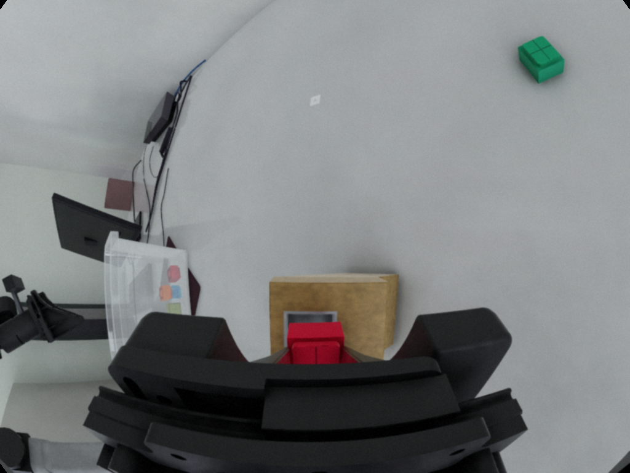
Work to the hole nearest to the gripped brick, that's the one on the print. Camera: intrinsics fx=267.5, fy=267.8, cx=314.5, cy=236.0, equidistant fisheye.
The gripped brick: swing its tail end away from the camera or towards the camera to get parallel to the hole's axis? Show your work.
If it were straight, the gripped brick would be seen about 22° from end-on
It's seen about 31° from end-on
Its tail end leans 31 - 22 = 9° away from the camera, so its leading end points towards the camera
Final answer: Towards

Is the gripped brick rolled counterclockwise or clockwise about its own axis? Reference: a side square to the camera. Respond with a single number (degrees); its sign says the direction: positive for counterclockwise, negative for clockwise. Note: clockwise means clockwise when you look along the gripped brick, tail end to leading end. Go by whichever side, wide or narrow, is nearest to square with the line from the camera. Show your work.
Across its leading end, its midline runs from [290, 344] to [340, 343]
Square to the camera, that would run from [290, 345] to [340, 342]
So it's rolled about 1° clockwise
Final answer: -1

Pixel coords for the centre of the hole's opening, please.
[310, 336]

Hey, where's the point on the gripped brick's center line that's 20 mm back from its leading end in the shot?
[316, 361]

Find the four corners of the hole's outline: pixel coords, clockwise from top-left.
[286, 313], [334, 313], [333, 357], [287, 356]

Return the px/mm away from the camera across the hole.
1.3

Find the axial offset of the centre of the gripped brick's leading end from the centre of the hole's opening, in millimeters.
15.1 mm

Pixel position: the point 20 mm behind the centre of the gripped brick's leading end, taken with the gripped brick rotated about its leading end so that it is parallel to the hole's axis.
[316, 357]

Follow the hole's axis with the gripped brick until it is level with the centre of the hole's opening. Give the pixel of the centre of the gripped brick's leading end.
[314, 336]

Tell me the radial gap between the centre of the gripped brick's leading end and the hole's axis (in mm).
3.1 mm
